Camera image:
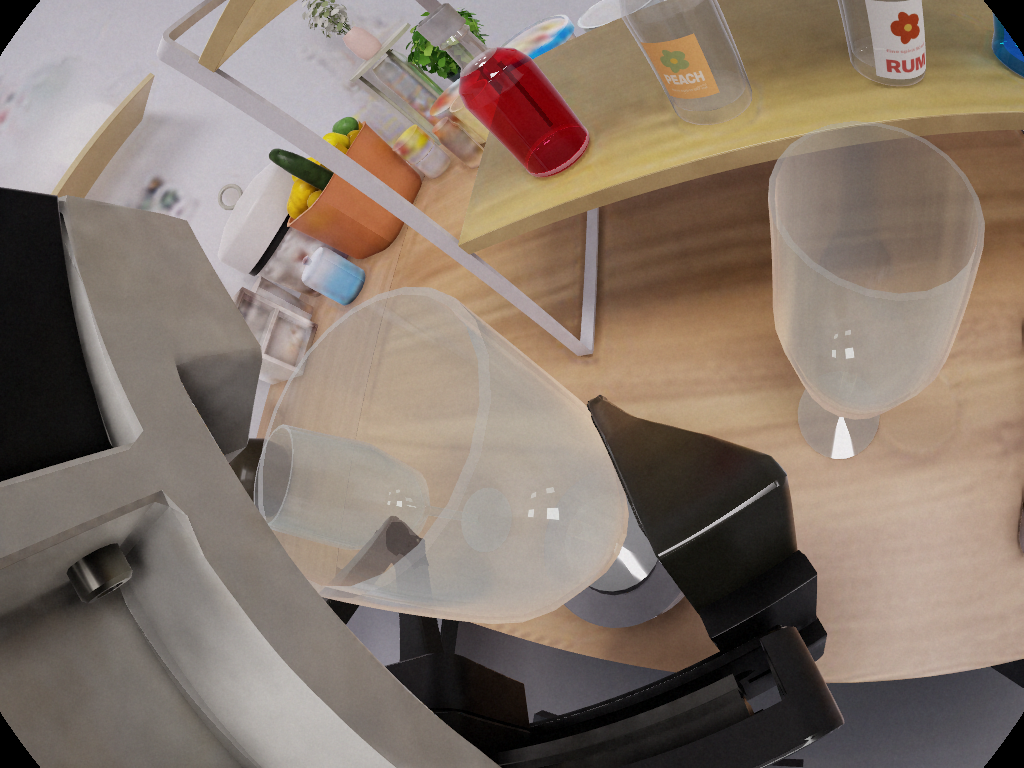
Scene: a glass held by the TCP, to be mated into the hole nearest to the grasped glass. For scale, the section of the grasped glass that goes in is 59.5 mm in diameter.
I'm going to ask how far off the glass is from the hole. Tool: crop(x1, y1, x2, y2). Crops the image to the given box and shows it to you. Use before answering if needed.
crop(320, 138, 950, 768)
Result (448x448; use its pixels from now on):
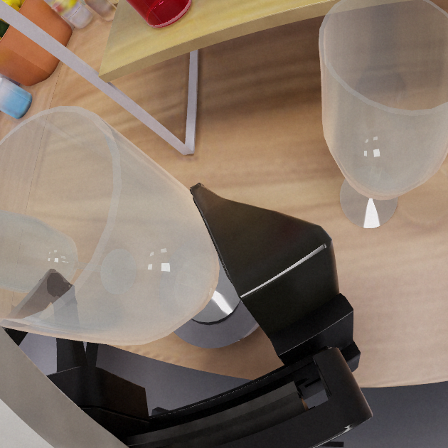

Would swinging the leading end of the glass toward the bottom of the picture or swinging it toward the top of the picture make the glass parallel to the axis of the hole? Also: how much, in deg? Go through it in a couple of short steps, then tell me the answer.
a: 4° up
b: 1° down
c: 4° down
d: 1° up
Leading end at [207, 287]
50 mm back along its center line: [190, 280]
If it were straight, that would be at [178, 285]
The difference has a component of 5.3 px toward the top of the picture
At about 1.43 px/mm, that's 5.3 / 1.43 = 3.7 mm
Its back end leans asin(3.7 / 50) = 4° that way, so its leading end points toward the bottom of the picture
Answer: a

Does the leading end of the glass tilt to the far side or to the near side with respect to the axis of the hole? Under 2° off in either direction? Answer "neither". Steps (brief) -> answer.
If it were straight, the glass would be seen about 24° from end-on
It's seen about 15° from end-on
Its back end leans 24 - 15 = 9° to the near side, so its leading end points to the far side
Answer: Far side

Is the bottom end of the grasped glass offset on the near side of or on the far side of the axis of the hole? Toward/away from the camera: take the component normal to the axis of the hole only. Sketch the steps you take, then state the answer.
Leading end at [207, 287], hole at [208, 290]
Gap along the axis ≈ 27.6 mm
Pushed straight in, it lands at [219, 287]
Its miss has a component of 10.9 px to the near side
Scale that way ≈ 0.99 px/mm
Offset = 10.9 / 0.99 = 11.0 mm
Answer: Near side

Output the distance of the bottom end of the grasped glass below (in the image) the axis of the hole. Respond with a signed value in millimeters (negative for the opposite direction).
-3.1
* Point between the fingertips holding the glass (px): [124, 241]
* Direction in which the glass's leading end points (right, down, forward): [0.45, 0.43, 0.78]
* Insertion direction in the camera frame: [0.60, 0.34, 0.72]
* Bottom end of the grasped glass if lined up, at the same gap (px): [195, 290]
